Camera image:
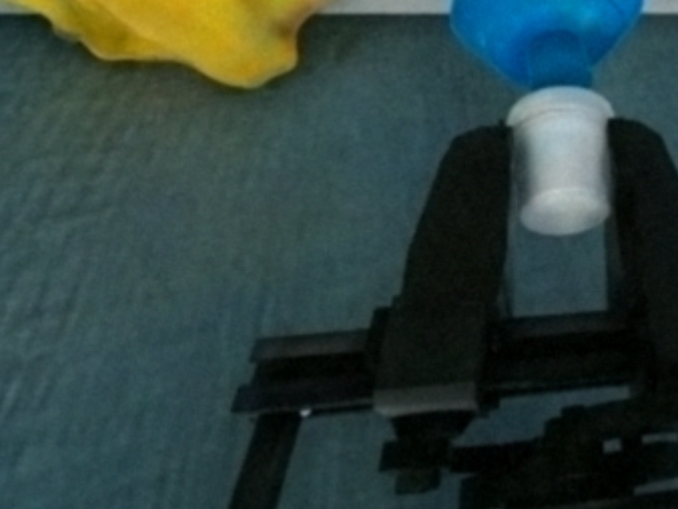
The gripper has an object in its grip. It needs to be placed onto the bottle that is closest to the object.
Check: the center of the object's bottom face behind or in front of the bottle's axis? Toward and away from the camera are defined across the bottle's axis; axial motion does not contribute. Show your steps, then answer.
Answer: Leading end at (561, 119), bottle at (562, 85)
Gap along the axis ≈ 8.1 mm
Pushed straight on, it lands at (556, 93)
Its miss has a component of 6.1 px away from the viewer
Scale that way ≈ 2.64 px/mm
Offset = 6.1 / 2.64 = 2.3 mm
Answer: behind

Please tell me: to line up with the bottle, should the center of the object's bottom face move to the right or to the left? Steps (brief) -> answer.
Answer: Leading end at (561, 119), bottle at (562, 85)
Gap along the axis ≈ 8.1 mm
Pushed straight on, it lands at (556, 93)
Its miss has a component of 7.3 px to the left
Scale that way ≈ 4.08 px/mm
Offset = 7.3 / 4.08 = 1.8 mm
Answer: right

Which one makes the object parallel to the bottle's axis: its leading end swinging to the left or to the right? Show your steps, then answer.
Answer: Leading end at (561, 119)
20 mm back along its center line: (564, 196)
If it were straight, that would be at (575, 194)
The difference has a component of 10.6 px to the left
At about 4.86 px/mm, that's 10.6 / 4.86 = 2.2 mm
Its rear end leans asin(2.2 / 20) = 6° that way, so its leading end points to the right
Answer: left
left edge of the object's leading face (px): (508, 125)
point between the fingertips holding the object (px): (561, 141)
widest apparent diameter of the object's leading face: 106 px
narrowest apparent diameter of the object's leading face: 64 px
